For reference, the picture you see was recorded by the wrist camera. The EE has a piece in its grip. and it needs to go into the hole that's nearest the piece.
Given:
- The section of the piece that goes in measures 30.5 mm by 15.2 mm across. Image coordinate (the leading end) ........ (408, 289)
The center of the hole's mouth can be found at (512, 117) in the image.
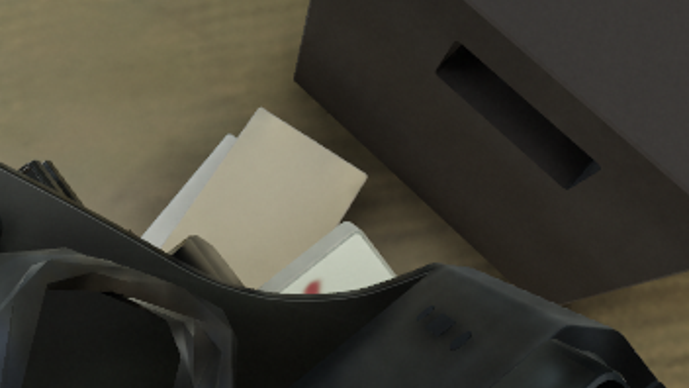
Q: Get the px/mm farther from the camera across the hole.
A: 2.4
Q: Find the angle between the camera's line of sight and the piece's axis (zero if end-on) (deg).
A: 88°
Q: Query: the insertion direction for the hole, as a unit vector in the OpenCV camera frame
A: [0.69, -0.66, 0.30]
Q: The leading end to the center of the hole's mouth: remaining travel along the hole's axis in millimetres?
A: 34.4 mm
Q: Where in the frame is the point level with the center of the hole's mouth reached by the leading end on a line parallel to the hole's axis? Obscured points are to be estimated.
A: (532, 148)
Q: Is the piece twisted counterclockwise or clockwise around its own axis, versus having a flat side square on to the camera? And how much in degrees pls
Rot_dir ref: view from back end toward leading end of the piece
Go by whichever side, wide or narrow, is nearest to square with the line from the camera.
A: Clockwise, 14°
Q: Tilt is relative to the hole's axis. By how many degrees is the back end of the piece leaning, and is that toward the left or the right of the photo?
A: 7°, toward the left.
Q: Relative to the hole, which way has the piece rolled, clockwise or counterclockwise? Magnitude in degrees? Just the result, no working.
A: Clockwise, 11°
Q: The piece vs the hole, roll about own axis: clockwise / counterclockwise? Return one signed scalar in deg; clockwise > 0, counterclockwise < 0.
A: +11
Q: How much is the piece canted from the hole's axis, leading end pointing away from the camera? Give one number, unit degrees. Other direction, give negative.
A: -11
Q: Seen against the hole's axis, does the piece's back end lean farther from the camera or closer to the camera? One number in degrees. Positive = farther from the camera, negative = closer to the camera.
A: +11
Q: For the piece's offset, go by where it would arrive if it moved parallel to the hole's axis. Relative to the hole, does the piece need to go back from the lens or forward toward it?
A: Forward toward the lens, 4.7 mm.
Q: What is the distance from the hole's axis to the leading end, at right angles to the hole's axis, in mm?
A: 7.8 mm
